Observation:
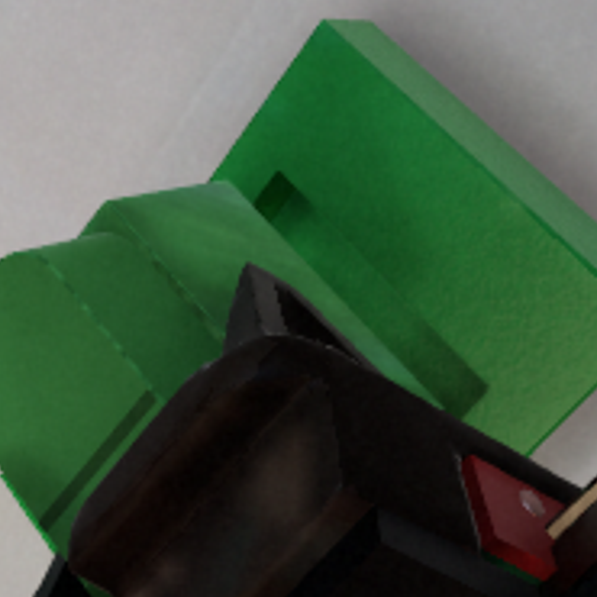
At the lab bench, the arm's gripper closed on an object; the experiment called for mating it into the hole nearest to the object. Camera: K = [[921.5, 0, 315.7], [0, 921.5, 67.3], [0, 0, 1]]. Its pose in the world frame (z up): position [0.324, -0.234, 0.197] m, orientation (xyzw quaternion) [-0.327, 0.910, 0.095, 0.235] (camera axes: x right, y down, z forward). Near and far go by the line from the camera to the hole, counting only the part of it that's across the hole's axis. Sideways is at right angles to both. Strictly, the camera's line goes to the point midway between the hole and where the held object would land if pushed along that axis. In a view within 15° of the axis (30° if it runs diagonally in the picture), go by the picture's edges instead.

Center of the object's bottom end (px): (287, 351)
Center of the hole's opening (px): (335, 323)
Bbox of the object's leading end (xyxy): [138, 177, 461, 538]
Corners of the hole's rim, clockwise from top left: (278, 168), (490, 388), (396, 488), (204, 269)
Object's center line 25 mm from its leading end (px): (219, 390)
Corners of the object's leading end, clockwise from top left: (226, 177), (461, 425), (351, 538), (138, 287)
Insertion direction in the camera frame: [0.49, -0.02, 0.87]
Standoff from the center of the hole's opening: 26 mm
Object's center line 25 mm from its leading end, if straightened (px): (208, 395)
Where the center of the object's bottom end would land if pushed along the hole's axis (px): (349, 316)
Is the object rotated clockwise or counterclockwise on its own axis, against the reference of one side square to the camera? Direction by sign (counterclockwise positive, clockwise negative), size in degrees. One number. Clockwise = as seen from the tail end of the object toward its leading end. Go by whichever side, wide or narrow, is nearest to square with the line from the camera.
16
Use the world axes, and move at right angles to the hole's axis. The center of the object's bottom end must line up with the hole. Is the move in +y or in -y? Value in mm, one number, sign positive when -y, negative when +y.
-4
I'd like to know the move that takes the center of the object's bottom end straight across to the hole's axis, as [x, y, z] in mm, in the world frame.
[1.4, 3.8, 0.0]
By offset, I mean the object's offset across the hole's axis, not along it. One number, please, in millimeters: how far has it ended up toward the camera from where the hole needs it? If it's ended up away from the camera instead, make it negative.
+4 mm
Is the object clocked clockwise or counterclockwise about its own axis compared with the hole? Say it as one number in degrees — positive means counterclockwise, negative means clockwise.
-1
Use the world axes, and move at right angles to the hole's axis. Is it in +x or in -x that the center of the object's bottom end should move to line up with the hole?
+x
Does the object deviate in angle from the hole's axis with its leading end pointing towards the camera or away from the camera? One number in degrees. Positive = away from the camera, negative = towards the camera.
6
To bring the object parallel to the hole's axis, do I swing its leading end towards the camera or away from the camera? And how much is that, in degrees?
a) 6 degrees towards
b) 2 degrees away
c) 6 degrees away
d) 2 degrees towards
a
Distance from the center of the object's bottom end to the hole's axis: 4 mm
